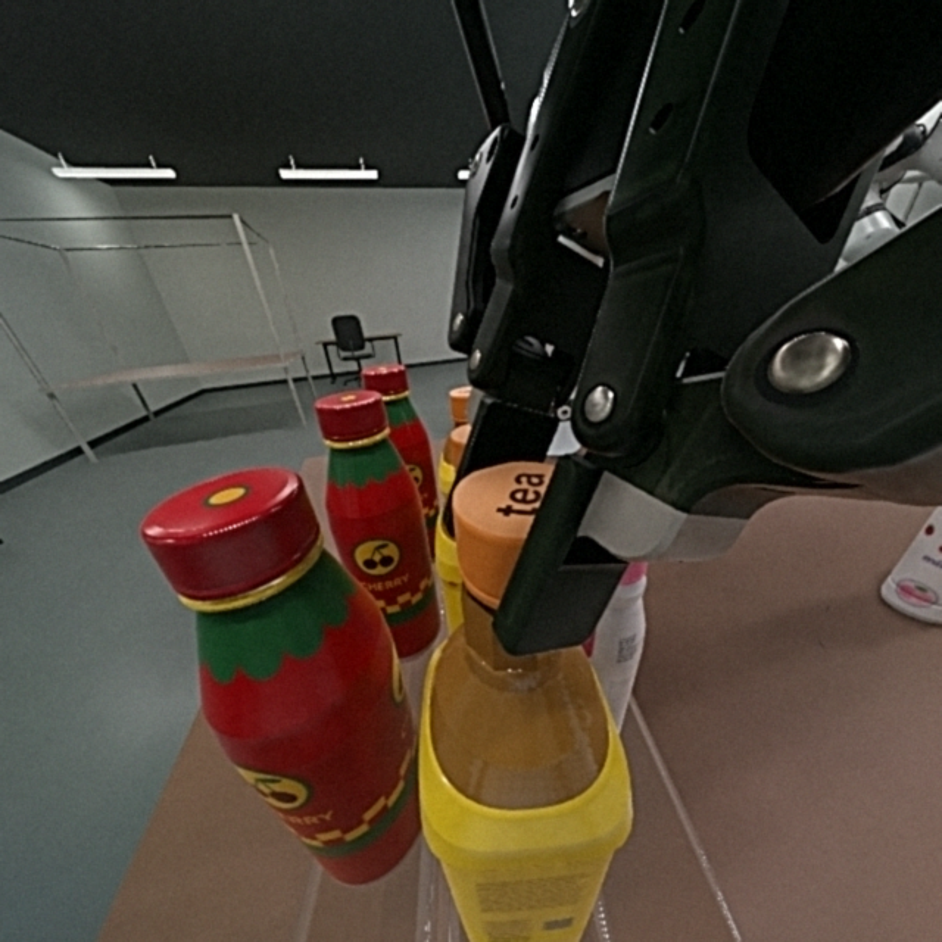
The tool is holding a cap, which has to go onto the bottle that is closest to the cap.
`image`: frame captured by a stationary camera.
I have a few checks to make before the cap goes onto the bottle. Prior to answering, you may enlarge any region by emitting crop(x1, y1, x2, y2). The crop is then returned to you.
crop(420, 470, 610, 660)
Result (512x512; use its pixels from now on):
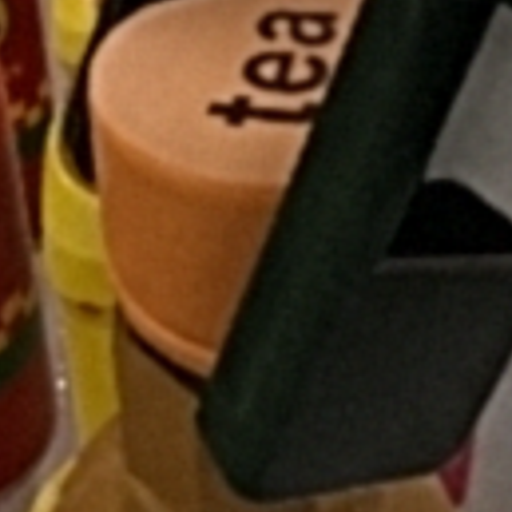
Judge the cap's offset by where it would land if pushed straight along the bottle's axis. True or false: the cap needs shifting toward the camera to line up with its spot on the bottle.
True
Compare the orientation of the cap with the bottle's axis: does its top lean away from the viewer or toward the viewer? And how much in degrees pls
Toward, 1.0 degrees
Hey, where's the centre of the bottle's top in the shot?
x=246, y=299
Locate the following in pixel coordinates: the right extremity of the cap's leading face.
x=450, y=256
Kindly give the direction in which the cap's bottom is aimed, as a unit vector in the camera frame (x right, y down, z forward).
[0.08, 0.88, 0.47]
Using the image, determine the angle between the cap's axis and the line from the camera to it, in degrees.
45.7 degrees
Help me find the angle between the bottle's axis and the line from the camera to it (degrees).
43.9 degrees
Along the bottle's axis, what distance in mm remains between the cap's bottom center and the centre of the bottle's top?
3 mm
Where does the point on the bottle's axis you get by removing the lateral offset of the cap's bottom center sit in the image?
x=245, y=279
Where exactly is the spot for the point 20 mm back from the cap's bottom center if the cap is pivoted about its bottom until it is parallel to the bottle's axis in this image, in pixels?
x=274, y=67
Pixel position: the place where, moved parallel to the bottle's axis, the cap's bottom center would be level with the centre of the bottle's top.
x=274, y=272
